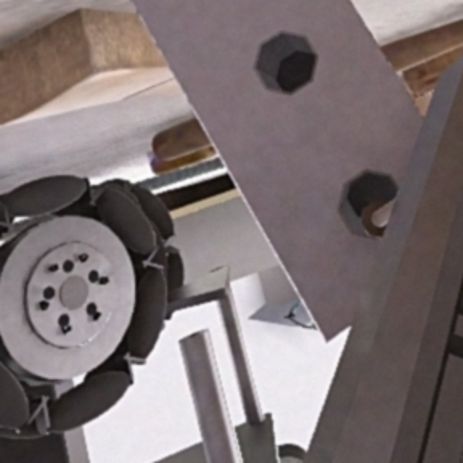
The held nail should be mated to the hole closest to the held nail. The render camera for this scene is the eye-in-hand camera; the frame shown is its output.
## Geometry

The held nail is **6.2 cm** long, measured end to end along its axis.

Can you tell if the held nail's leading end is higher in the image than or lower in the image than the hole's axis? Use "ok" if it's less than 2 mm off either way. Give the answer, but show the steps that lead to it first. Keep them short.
Leading end at [377, 219], hole at [371, 203]
Gap along the axis ≈ 3.4 mm
Pushed straight in, it lands at [377, 218]
Its miss has a component of 14.2 px toward the bottom of the picture
Scale that way ≈ 5.59 px/mm
Offset = 14.2 / 5.59 = 2.5 mm
So: lower

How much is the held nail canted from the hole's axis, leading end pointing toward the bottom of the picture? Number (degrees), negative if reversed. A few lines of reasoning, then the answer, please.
Leading end at [377, 219]
10 mm back along its center line: [393, 209]
If it were straight, that would be at [377, 225]
The difference has a component of 15.2 px toward the top of the picture
At about 6.12 px/mm, that's 15.2 / 6.12 = 2.5 mm
Its rear end leans asin(2.5 / 10) = 14° that way, so its leading end points toward the bottom of the picture
So: 14

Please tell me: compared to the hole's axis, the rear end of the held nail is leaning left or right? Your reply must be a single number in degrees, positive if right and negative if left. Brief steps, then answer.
Leading end at [377, 219]
10 mm back along its center line: [393, 209]
If it were straight, that would be at [377, 225]
The difference has a component of 16.0 px right
At about 5.78 px/mm, that's 16.0 / 5.78 = 2.8 mm
Its rear end leans asin(2.8 / 10) = 16° that way, so its leading end points left
So: 16

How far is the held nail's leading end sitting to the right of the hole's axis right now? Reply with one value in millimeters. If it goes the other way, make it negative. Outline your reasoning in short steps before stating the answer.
Leading end at [377, 219], hole at [371, 203]
Gap along the axis ≈ 3.4 mm
Pushed straight in, it lands at [377, 218]
Its miss has a component of 6.3 px right
Scale that way ≈ 5.3 px/mm
Offset = 6.3 / 5.3 = 1.2 mm
So: 1.2
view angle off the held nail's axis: 19 degrees
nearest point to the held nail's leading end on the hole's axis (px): [371, 205]
